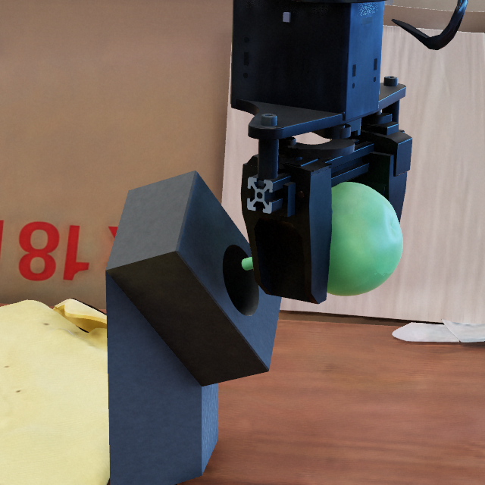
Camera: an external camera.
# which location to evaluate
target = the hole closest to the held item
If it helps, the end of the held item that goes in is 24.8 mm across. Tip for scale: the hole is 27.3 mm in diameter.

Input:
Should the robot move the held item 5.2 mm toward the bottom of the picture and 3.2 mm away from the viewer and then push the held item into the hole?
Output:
Yes. It's already straight, so go ahead.
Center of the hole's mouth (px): (241, 280)
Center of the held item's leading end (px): (243, 265)
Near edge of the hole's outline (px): (224, 284)
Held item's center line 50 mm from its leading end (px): (366, 233)
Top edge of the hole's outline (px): (231, 244)
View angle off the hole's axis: 64 deg
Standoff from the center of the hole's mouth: 4.1 mm
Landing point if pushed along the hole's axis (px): (233, 267)
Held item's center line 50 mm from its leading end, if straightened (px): (365, 232)
